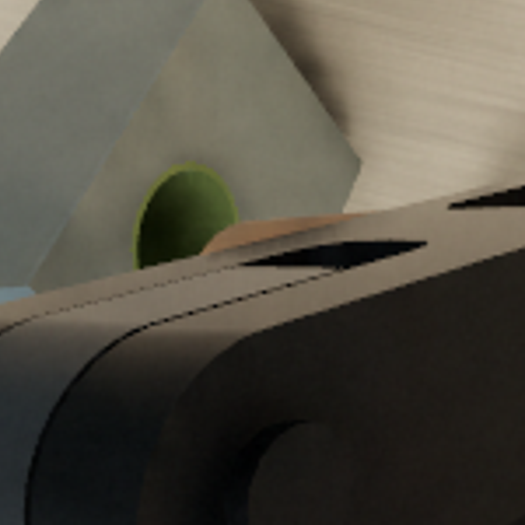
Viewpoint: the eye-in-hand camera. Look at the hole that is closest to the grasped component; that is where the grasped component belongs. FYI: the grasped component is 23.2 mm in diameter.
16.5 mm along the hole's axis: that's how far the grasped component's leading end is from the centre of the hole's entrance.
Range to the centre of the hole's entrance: 23.4 cm

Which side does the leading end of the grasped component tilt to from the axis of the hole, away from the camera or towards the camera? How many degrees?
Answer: Away, 12.1°

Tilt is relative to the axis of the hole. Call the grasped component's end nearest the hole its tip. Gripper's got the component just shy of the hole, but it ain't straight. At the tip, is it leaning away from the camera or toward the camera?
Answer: Away
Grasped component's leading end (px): (242, 294)
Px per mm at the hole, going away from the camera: 3.9

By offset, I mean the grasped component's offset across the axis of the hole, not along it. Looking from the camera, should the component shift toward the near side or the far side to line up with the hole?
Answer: Far side

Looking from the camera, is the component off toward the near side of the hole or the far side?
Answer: Near side
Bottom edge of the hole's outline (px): (187, 320)
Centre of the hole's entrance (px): (189, 243)
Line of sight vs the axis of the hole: 49.8°
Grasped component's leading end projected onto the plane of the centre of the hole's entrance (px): (162, 300)

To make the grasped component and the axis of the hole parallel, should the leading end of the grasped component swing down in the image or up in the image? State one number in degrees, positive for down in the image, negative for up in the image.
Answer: 0.9
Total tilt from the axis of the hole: 12.1°
